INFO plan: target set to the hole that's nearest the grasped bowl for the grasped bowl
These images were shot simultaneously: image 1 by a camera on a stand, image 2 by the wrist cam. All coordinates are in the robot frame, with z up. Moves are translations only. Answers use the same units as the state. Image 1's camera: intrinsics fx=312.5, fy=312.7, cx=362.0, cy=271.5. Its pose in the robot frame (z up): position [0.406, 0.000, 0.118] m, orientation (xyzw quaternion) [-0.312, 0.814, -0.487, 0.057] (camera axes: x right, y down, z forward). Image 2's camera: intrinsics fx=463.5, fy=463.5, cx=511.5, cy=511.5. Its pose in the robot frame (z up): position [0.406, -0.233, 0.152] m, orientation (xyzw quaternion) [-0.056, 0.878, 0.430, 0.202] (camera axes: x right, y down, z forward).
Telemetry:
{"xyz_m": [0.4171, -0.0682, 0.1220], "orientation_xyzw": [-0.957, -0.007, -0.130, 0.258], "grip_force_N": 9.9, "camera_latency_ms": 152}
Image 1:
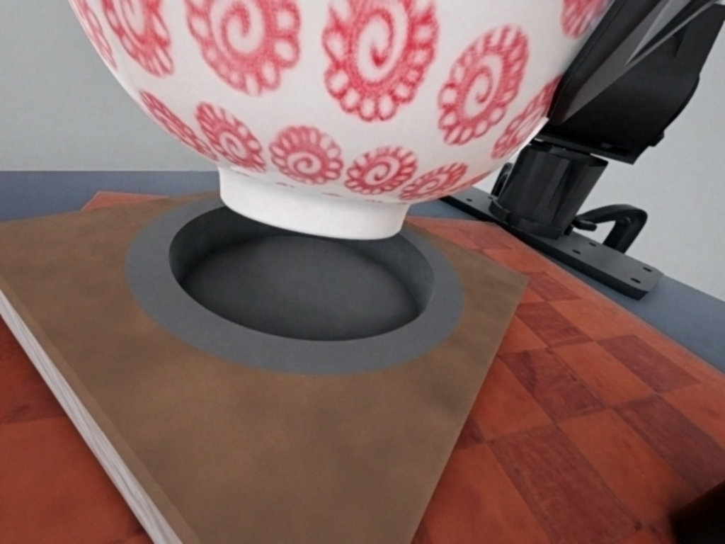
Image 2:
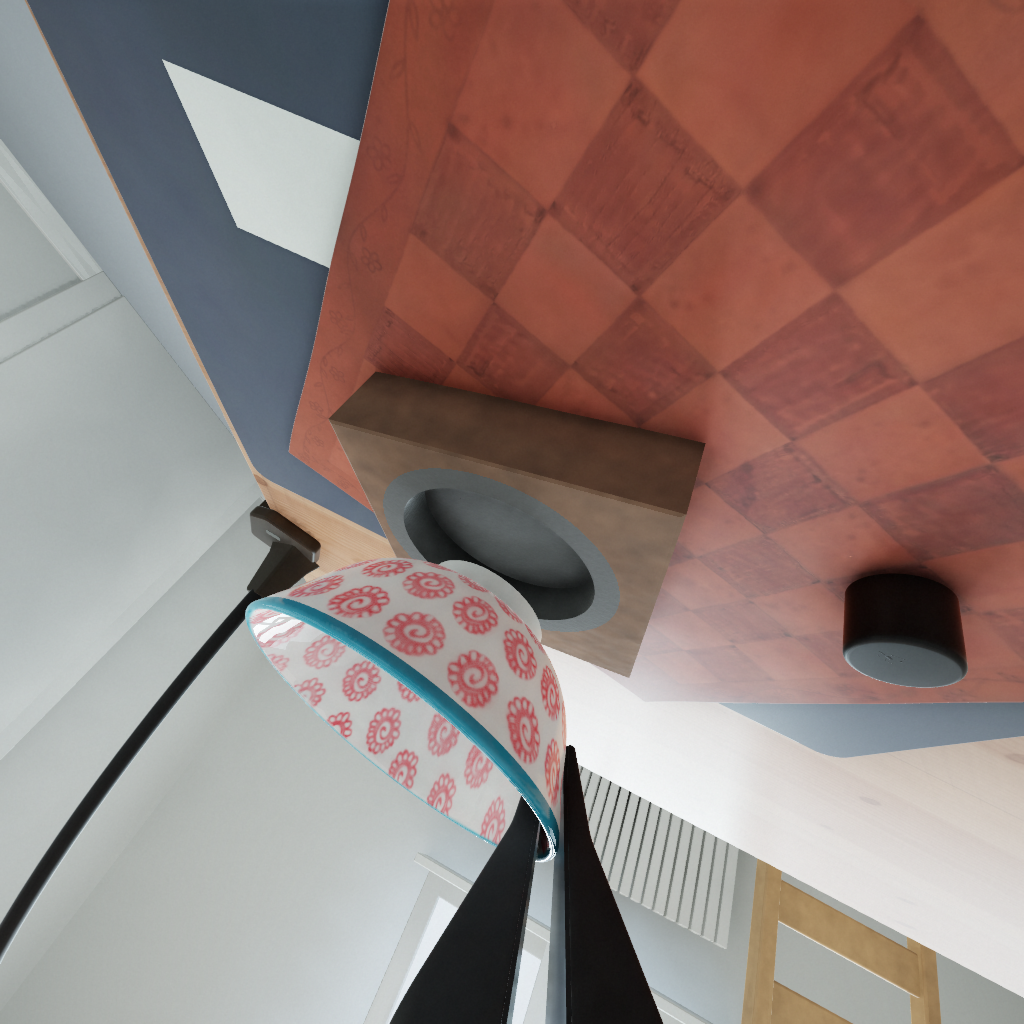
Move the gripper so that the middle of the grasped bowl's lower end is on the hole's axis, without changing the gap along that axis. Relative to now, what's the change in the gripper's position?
[0.0035, -0.0066, 0.0000]
